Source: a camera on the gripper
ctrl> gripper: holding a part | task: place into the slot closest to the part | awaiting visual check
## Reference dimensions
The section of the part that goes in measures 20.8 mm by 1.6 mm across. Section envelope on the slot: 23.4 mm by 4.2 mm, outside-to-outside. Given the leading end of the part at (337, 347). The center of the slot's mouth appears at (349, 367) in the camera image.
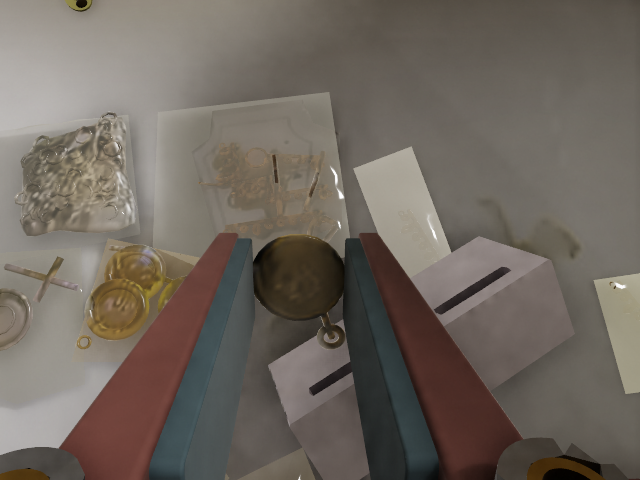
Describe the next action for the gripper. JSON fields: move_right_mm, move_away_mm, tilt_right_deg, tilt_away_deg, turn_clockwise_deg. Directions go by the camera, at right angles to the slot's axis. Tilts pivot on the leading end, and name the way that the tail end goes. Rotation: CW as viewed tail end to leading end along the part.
{"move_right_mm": 0.3, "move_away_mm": 2.9, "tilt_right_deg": 0, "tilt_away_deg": 4, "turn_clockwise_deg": -17}
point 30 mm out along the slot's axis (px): (295, 269)
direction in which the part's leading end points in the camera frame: [0.42, 0.82, 0.38]
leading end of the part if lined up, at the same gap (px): (335, 341)
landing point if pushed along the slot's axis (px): (351, 374)
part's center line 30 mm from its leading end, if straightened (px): (278, 241)
